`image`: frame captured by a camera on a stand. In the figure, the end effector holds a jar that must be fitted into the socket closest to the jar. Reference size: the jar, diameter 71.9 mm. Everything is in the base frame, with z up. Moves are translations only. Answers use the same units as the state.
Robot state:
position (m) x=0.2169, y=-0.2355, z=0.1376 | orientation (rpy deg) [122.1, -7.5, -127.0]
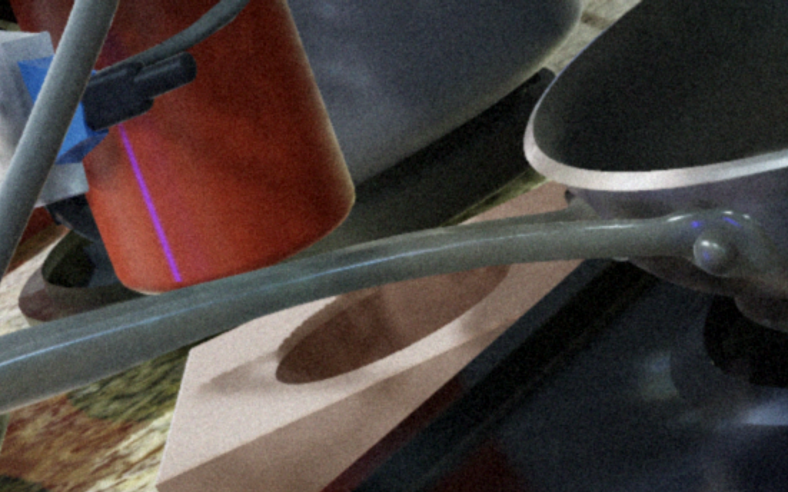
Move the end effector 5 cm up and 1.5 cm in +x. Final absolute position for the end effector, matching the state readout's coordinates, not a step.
x=0.2319, y=-0.2355, z=0.1876

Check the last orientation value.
[122.1, -7.5, -127.0]
